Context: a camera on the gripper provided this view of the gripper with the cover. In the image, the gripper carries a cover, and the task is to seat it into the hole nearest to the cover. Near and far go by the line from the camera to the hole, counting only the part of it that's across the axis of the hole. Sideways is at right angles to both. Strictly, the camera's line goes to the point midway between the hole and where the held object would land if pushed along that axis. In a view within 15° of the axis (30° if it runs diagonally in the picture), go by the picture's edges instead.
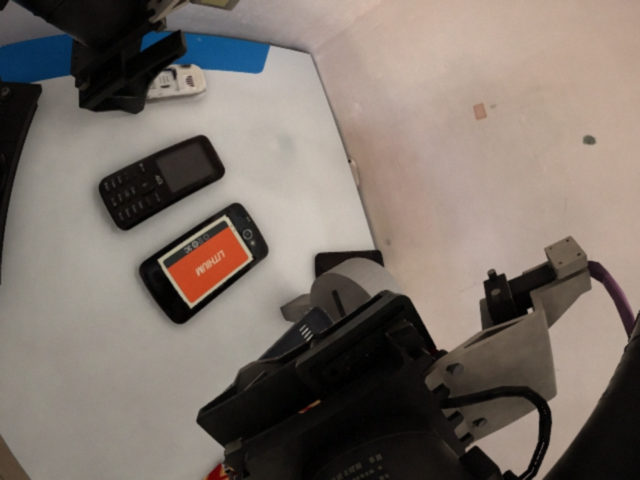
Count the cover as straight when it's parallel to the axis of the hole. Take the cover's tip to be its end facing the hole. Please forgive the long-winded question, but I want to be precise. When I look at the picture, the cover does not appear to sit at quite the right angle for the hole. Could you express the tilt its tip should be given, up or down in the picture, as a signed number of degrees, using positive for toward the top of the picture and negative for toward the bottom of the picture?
-10°
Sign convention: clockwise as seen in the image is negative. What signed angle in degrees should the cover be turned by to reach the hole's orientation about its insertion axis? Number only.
-5
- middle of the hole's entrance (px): (344, 318)
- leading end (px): (334, 325)
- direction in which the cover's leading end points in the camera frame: [0.59, -0.48, 0.65]
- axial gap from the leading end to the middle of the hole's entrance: 14.2 mm
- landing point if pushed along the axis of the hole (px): (345, 317)
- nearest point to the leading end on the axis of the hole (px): (333, 326)
